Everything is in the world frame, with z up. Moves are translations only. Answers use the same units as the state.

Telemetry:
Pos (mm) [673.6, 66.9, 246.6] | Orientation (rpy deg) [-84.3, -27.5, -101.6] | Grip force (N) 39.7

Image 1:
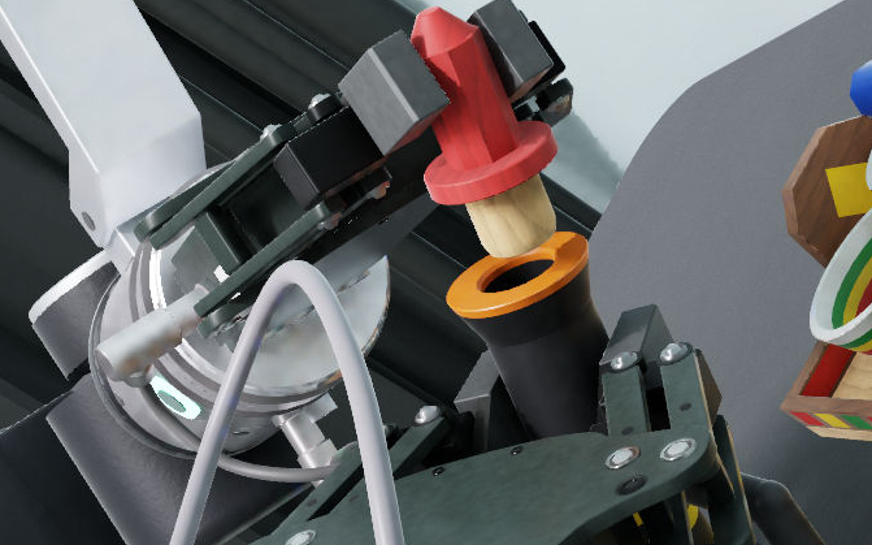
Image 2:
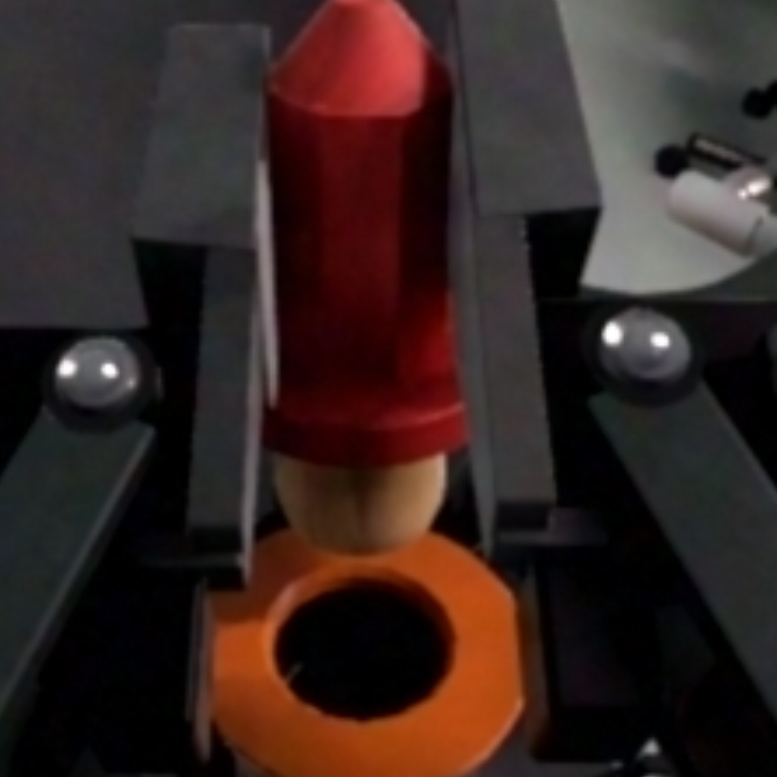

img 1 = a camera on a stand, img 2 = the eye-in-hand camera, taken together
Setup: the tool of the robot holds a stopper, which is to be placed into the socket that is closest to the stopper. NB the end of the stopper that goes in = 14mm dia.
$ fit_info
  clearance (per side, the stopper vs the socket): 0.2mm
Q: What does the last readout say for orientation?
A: [-84.3, -27.5, -101.6]
